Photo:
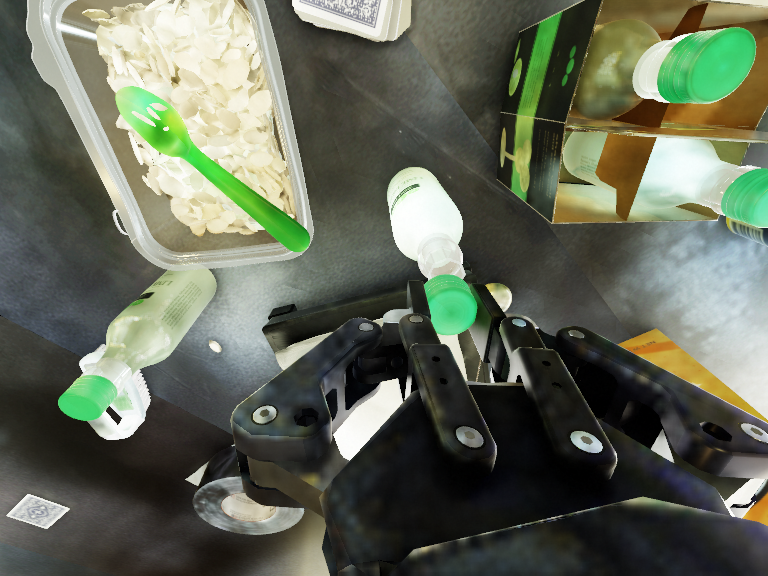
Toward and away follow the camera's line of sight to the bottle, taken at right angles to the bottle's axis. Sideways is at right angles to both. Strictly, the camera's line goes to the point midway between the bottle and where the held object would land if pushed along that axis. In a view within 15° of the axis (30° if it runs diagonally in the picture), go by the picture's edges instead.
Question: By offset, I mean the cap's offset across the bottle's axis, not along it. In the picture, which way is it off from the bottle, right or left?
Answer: left

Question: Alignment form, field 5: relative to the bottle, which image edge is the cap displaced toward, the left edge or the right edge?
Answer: Left edge

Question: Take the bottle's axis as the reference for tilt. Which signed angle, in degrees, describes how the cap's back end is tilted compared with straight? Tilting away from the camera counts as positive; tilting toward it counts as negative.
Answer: -7°

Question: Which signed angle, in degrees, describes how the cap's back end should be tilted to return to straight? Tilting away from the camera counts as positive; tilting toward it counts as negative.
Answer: +7°

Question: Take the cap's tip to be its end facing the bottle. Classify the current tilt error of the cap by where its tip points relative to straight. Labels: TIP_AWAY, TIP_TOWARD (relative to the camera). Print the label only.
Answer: TIP_AWAY

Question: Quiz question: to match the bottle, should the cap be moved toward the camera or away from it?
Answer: Toward it

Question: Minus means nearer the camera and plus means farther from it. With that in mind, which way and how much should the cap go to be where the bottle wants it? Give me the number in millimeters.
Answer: -4.0 mm

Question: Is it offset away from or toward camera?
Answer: Away
